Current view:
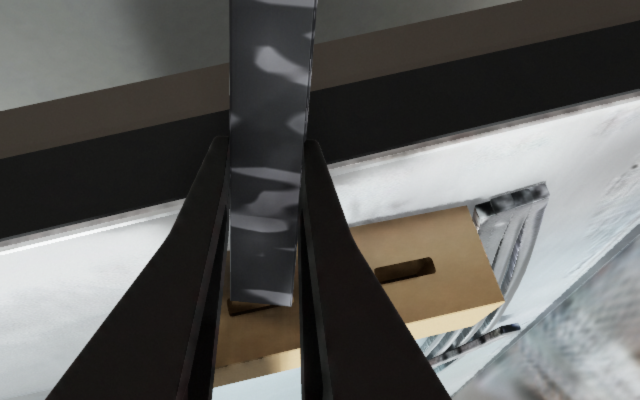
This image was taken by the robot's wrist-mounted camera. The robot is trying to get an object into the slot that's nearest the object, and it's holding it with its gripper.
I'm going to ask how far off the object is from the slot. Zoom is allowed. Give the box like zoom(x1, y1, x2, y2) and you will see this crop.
zoom(130, 80, 400, 350)
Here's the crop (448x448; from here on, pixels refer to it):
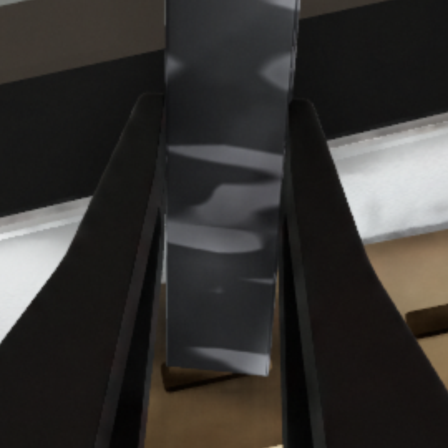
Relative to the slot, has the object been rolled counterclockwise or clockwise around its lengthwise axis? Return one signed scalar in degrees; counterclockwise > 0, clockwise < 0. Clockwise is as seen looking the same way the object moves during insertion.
-20
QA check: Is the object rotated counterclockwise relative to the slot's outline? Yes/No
No
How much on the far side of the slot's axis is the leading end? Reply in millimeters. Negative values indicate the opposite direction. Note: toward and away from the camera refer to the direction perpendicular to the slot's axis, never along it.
-2.5
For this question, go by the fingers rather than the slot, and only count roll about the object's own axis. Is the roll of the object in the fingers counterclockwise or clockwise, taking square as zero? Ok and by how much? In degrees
6° clockwise
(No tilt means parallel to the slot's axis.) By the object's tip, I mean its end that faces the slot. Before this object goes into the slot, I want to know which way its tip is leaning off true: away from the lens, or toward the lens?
Toward the lens
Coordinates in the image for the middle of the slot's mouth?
(216, 367)
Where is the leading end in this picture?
(218, 365)
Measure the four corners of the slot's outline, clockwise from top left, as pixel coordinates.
(159, 363), (266, 341), (273, 370), (164, 393)
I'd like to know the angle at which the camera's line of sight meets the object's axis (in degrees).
40
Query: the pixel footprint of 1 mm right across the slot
5.4
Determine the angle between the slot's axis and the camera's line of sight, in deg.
17
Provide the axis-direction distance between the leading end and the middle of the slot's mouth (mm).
9.2
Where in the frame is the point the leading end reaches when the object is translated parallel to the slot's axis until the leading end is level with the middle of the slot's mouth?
(217, 380)
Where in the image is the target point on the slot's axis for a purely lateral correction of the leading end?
(217, 351)
